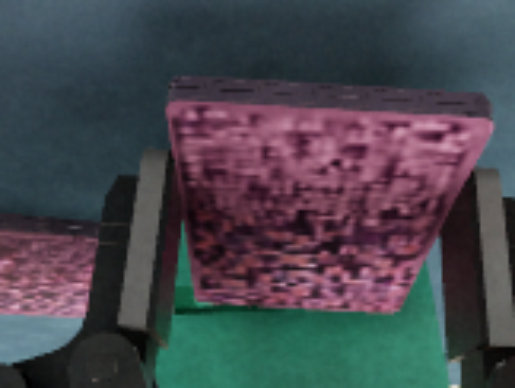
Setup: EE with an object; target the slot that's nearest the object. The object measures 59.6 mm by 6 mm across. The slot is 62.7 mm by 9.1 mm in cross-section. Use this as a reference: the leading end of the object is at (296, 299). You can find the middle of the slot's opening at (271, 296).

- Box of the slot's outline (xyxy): [171, 278, 371, 315]
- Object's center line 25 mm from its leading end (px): (303, 260)
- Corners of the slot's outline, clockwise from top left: (171, 286), (367, 278), (371, 306), (171, 315)
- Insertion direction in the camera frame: [-0.09, 0.47, 0.88]
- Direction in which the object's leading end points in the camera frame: [-0.04, 0.55, 0.84]
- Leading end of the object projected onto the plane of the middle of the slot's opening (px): (292, 311)

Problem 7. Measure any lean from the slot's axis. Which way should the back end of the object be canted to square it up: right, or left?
It should be canted right.

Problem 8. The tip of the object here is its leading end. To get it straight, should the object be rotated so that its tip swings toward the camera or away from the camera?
Away from the camera

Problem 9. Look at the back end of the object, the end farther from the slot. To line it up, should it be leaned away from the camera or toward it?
Toward it

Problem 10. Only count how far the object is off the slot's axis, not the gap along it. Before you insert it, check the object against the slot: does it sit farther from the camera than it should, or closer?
Closer

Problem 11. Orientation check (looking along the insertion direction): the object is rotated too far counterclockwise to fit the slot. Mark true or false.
False
